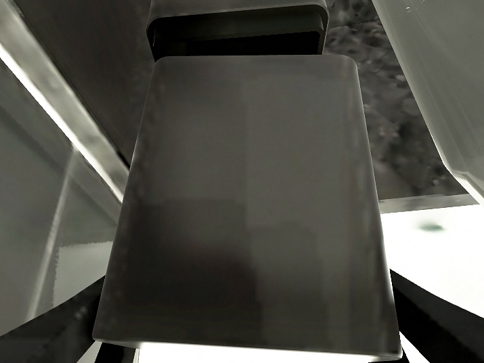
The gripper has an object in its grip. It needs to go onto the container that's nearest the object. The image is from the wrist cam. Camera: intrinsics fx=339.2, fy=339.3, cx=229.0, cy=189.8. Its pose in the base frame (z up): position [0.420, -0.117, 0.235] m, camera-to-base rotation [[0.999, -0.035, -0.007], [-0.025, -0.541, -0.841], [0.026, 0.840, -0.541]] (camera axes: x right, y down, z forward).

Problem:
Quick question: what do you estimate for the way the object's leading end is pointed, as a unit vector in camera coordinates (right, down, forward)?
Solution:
[0.06, -0.88, 0.46]
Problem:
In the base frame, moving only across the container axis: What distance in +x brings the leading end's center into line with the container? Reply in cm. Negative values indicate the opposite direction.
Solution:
-0.41
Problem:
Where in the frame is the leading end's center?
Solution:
[252, 121]
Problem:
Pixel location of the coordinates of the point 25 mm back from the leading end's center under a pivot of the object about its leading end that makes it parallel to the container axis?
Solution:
[257, 171]
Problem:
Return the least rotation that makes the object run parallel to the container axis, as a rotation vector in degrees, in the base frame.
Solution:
[-5, 5, 0]
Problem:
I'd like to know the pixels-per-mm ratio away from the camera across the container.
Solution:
1.8
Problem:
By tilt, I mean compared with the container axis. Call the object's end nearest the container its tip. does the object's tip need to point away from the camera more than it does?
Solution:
yes
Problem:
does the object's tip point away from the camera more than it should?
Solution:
no
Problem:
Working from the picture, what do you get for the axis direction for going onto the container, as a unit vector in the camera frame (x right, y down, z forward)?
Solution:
[-0.03, -0.84, 0.54]
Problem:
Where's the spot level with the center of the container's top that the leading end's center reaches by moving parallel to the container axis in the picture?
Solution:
[250, 100]
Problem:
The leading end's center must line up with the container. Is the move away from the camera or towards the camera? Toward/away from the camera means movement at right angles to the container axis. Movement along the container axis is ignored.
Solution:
Towards
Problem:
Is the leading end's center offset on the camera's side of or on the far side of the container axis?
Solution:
Far side
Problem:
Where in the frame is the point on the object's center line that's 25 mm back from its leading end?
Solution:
[250, 174]
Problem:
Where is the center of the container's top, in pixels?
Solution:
[241, 98]
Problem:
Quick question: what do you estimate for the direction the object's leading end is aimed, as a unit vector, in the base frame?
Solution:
[0.09, 0.09, -0.99]
